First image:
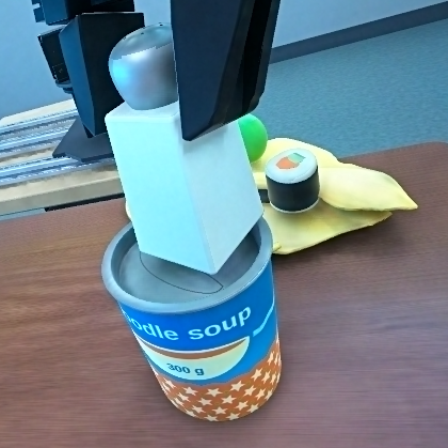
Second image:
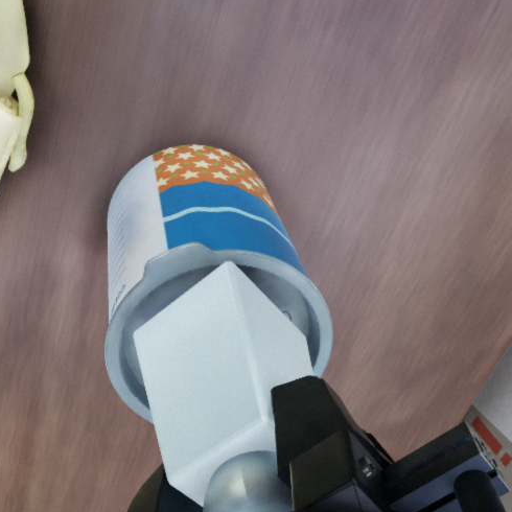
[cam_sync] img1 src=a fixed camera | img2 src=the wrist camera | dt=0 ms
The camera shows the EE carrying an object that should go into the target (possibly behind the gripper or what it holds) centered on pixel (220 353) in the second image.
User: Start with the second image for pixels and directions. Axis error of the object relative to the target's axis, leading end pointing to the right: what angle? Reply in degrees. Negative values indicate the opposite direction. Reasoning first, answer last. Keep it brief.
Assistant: Leading end at (220, 334)
50 mm back along its center line: (249, 465)
If it were straight, that would be at (247, 461)
The difference has a component of 1.1 px to the right
At about 4.36 px/mm, that's 1.1 / 4.36 = 0.3 mm
Its rear end leans asin(0.3 / 50) = 0° that way
So: 0
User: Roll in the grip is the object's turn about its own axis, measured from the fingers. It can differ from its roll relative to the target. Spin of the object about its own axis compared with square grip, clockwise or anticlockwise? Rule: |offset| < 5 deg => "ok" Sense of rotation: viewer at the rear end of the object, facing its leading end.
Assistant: ok
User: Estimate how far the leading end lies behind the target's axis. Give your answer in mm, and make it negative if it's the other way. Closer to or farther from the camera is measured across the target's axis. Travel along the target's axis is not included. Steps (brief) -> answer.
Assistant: The second image: leading end at (220, 334), target at (220, 353)
The first image: leading end at (201, 233), target at (182, 245)
Let g be the gap along the axis, d the offset away from the second image's camera, and s the offset to the right in the second image
s ≈ 1.1 mm
In the second image it looks -5.2 mm out along the axis: 0.62 g + 0.79 d = -5.2
In the first image it looks 2.5 mm out along the axis: 0.79 g - 0.16 d - 0.59 s = 2.5
Solving: g = 2.3 mm, d = -8.4 mm
So: -8.4
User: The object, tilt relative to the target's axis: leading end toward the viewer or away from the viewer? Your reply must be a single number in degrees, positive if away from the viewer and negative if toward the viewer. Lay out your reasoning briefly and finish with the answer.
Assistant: Leading end at (220, 334)
50 mm back along its center line: (249, 465)
If it were straight, that would be at (247, 461)
The difference has a component of 4.1 px away from the viewer
At about 3.01 px/mm, that's 4.1 / 3.01 = 1.4 mm
Its rear end leans asin(1.4 / 50) = 2° that way, so its leading end points toward the viewer
So: -2
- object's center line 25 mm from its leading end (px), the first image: (186, 178)
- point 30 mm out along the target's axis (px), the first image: (163, 179)
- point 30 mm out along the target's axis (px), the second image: (235, 422)
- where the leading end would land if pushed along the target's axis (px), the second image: (219, 329)
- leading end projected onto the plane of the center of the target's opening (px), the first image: (202, 237)
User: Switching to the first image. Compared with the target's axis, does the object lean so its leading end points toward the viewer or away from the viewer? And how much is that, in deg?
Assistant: away, 1 deg
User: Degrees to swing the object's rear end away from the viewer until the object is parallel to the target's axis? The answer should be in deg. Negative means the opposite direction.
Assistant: 1
